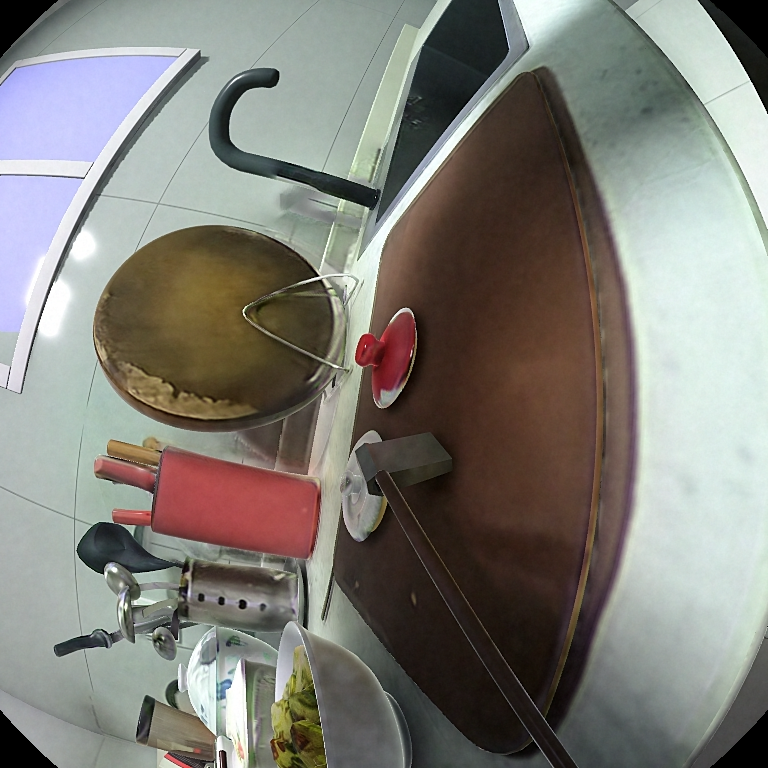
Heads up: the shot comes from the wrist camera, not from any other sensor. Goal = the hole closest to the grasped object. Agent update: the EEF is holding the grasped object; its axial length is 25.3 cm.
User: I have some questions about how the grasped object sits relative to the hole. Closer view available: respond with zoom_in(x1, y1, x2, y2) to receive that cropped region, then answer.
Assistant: zoom_in(310, 420, 410, 520)
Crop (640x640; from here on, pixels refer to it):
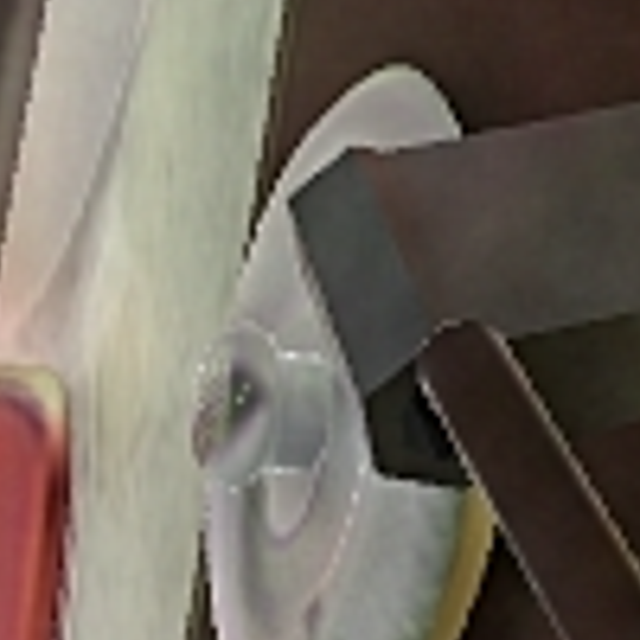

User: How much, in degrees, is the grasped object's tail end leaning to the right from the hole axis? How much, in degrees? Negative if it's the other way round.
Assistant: 3

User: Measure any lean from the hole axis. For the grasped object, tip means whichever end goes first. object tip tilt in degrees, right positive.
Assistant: -3

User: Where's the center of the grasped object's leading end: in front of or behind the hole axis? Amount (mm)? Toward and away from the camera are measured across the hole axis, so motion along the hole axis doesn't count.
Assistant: in front, 7.4 mm

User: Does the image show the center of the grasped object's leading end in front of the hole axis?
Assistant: yes

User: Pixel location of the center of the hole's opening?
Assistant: (451, 417)

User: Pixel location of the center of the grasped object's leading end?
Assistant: (452, 343)

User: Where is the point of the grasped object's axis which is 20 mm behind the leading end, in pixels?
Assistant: (544, 508)

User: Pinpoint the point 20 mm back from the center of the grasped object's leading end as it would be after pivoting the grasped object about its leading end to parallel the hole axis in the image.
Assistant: (528, 510)

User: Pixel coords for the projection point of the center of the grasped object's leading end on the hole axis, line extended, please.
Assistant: (456, 429)

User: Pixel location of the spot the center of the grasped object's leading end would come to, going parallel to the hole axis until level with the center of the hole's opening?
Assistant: (446, 331)
